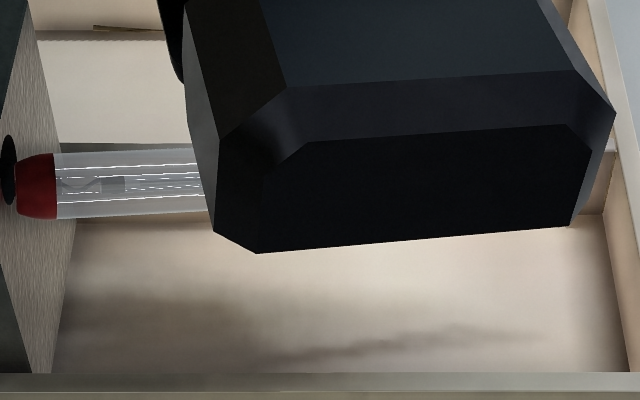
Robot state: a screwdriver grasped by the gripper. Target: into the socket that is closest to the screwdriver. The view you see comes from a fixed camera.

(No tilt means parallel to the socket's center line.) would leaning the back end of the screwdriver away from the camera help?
no

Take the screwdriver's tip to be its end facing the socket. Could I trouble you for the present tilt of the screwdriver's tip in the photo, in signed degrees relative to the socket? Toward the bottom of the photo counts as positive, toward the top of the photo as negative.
+2.4°

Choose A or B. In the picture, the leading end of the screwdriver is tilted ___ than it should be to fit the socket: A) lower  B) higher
A

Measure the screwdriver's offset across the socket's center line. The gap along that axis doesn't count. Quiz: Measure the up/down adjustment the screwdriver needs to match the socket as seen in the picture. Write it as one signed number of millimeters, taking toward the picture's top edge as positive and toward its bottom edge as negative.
+4.2 mm

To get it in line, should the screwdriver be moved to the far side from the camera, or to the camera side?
To the far side from the camera, 6.4 mm.

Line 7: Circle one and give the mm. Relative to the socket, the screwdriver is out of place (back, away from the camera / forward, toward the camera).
Forward, toward the camera, 6.4 mm
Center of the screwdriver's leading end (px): (15, 188)
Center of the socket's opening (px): (8, 169)
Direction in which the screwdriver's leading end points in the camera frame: [-0.97, 0.05, -0.24]
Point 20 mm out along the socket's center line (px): (95, 169)
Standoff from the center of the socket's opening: 3.0 mm
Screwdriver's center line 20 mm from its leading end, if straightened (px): (104, 187)
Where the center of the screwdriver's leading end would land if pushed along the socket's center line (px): (2, 188)
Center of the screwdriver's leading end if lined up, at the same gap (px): (21, 169)
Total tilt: 15.1 degrees
